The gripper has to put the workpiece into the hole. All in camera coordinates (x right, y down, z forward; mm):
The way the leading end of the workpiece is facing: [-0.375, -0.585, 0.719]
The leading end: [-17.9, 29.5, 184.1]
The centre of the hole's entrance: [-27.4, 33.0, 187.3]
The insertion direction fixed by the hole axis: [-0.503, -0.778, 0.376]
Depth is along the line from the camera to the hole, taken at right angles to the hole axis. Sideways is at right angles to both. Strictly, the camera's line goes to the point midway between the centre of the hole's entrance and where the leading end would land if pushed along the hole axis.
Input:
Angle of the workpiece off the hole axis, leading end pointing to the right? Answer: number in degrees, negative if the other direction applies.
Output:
5
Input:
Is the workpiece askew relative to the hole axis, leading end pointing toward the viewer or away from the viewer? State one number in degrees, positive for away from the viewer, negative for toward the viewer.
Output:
23
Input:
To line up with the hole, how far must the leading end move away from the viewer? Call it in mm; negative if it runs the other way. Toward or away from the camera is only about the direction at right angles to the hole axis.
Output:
4.0
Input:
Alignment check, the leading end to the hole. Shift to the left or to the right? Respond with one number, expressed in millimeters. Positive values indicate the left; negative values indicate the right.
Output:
9.2
